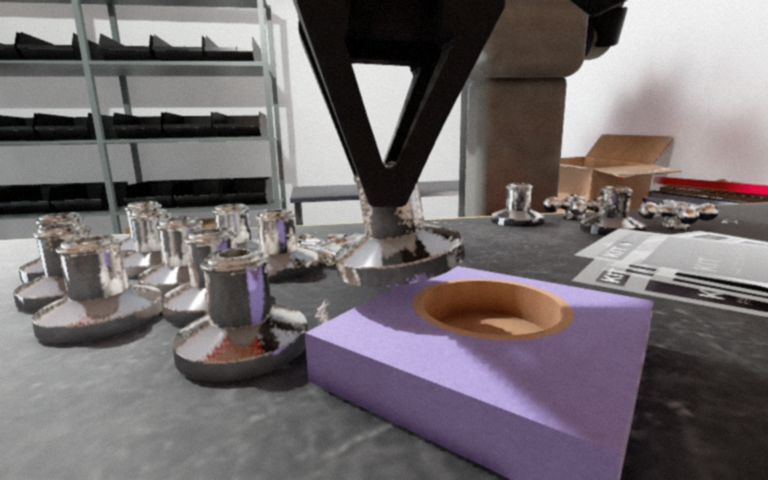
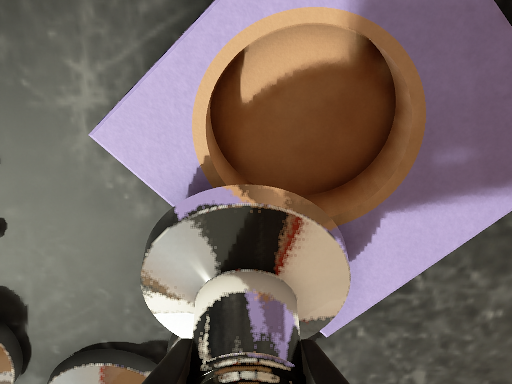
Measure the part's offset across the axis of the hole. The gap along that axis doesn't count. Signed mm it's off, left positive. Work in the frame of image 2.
21.5 mm
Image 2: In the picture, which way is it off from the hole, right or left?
left
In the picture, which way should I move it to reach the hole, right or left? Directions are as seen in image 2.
right
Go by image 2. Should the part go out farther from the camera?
No
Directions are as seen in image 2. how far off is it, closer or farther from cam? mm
farther, 32.3 mm
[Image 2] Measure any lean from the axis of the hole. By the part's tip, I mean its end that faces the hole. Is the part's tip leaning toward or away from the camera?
It's leaning toward the camera.
